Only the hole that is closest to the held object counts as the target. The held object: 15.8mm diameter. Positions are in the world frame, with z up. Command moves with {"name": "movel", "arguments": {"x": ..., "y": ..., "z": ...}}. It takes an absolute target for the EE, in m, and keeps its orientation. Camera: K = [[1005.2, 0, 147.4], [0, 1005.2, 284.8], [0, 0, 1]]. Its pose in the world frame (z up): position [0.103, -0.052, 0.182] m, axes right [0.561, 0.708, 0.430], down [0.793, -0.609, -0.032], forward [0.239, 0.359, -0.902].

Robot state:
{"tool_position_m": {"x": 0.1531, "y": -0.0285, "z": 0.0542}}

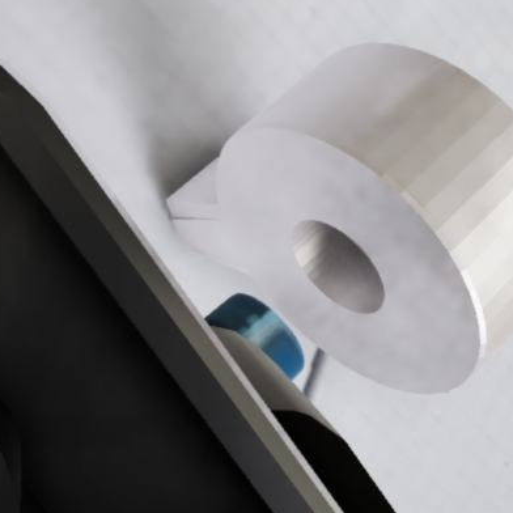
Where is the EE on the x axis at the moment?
0.1531 m
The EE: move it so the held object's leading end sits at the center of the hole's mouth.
{"name": "movel", "arguments": {"x": 0.1519, "y": -0.0148, "z": 0.0573}}
